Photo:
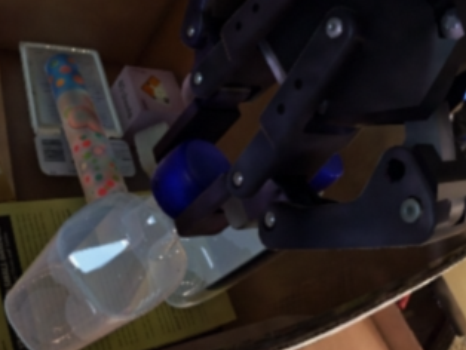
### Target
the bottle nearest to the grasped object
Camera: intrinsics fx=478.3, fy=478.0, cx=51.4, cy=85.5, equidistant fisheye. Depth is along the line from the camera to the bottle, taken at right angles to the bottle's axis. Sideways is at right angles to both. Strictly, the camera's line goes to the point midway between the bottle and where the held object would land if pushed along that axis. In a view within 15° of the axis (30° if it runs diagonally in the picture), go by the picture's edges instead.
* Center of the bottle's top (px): [174, 207]
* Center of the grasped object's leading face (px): [177, 194]
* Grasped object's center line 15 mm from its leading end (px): [200, 175]
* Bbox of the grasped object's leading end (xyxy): [149, 165, 203, 225]
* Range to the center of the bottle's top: 21.3 cm
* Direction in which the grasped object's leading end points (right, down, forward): [-0.44, 0.63, 0.64]
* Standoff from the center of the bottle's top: 12.0 mm
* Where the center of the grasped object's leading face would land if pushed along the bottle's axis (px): [163, 208]
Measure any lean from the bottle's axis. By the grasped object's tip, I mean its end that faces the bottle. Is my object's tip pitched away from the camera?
No.
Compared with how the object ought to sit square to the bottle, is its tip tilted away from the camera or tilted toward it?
Toward it
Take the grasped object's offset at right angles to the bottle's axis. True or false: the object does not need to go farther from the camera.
False
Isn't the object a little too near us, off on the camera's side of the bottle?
Yes
